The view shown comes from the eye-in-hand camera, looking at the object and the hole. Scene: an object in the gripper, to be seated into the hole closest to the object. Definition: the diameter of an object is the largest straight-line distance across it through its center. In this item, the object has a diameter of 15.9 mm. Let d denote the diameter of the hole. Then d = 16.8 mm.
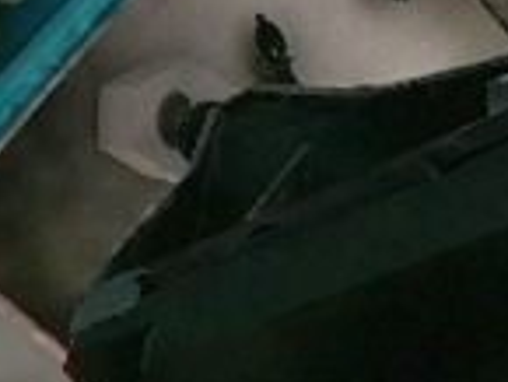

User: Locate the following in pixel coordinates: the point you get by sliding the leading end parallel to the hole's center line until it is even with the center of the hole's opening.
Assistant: (169, 131)

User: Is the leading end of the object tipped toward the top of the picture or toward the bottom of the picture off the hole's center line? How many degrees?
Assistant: Can't tell exactly from this view: probably between 5 degrees up and 28 degrees down. A closer look or another angle would help.

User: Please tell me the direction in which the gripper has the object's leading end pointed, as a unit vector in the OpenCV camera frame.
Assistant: [-0.50, 0.04, 0.86]

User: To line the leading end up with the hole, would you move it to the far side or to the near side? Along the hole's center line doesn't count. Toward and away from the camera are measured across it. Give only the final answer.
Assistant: far side

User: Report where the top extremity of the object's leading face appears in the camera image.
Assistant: (208, 99)

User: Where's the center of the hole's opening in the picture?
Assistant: (187, 119)

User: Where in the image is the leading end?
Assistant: (206, 134)

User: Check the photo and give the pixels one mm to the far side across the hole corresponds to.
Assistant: 3.7

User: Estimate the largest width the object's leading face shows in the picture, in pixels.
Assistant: 70

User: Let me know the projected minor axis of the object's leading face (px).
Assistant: 61

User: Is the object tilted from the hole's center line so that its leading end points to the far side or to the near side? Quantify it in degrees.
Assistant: Can't tell exactly from this view: probably between 27 degrees to the near side and 7 degrees to the far side. I'd look again from closer, or from another side.

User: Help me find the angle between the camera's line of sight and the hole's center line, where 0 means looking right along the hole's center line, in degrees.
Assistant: 23

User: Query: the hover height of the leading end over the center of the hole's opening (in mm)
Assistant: 22.8

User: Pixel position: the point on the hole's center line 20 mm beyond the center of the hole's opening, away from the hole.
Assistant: (220, 121)

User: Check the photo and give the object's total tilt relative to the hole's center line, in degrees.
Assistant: 4
